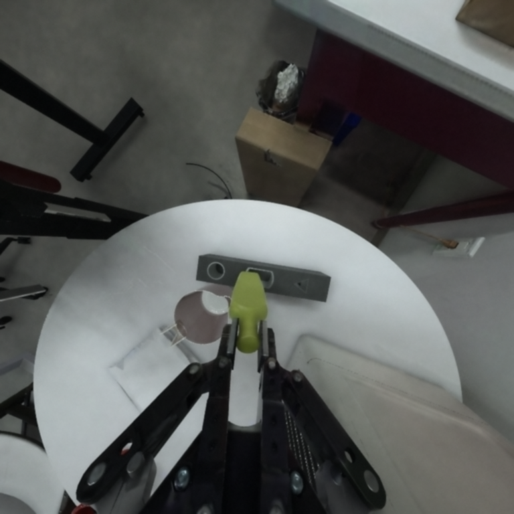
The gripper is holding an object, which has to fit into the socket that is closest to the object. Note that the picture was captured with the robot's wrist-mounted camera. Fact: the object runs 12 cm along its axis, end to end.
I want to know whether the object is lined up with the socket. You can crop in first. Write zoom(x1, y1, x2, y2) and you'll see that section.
zoom(210, 250, 320, 360)
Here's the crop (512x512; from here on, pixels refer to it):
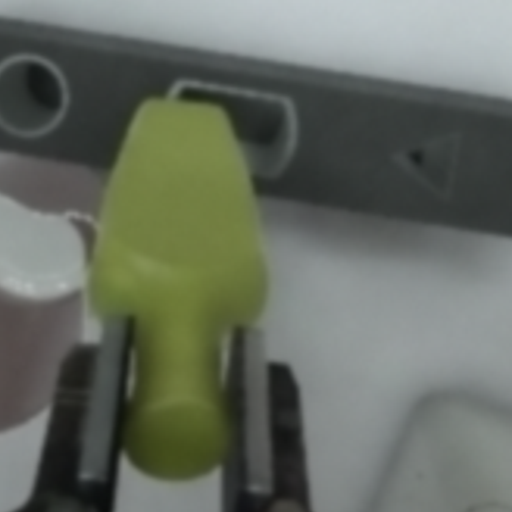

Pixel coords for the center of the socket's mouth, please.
(227,129)

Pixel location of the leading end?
(180,130)

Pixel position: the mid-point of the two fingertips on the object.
(176,355)

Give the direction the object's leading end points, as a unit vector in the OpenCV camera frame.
[-0.04, -0.36, 0.93]

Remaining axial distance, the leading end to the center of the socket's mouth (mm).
Hard to tell from nearly end-on: roughly 0 to 21 mm. A side view would help.

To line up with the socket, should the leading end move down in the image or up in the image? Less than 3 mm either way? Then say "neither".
neither

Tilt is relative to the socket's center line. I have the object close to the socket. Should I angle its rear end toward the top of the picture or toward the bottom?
Top

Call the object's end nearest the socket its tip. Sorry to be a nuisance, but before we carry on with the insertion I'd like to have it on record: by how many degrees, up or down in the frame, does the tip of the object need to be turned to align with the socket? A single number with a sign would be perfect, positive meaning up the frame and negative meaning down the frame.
-16°

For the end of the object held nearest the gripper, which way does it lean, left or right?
right

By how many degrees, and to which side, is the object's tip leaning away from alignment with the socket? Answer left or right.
5 degrees, left
